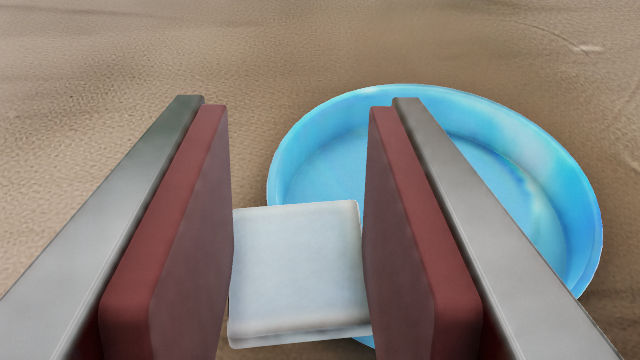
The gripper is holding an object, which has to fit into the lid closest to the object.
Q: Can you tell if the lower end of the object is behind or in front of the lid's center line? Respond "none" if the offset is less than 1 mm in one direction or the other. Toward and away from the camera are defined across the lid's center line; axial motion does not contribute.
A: in front
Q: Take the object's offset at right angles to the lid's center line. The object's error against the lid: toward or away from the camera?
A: Toward
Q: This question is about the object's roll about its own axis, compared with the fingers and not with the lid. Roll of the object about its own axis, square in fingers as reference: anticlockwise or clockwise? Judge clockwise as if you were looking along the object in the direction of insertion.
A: anticlockwise
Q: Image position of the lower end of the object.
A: [298, 273]
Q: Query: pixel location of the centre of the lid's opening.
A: [431, 186]
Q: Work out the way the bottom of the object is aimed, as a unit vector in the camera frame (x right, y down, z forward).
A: [-0.02, 0.67, 0.74]
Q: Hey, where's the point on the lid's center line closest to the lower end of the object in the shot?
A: [449, 116]
